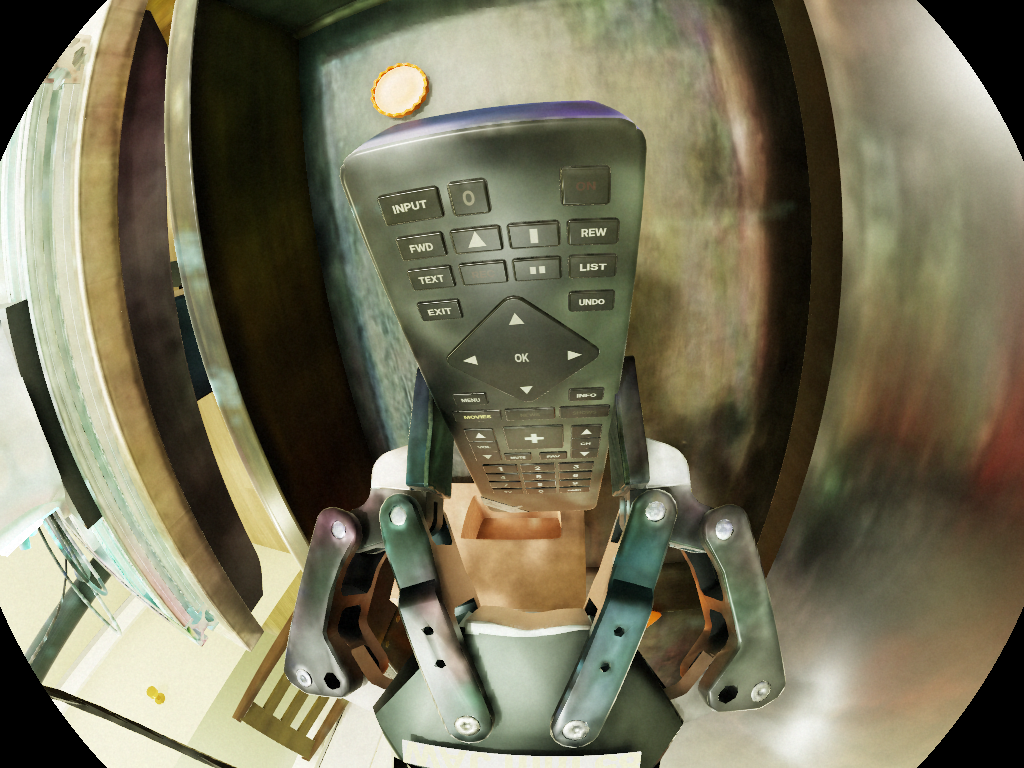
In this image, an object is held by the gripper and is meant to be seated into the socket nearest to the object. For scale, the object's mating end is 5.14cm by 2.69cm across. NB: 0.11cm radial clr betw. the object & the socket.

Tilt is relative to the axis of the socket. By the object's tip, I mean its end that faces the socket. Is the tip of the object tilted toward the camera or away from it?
away
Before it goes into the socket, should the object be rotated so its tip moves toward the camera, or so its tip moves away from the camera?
It should be rotated so its tip moves toward the camera.
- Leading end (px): (542, 487)
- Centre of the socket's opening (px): (512, 516)
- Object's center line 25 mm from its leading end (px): (539, 465)
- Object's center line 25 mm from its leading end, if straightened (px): (537, 455)
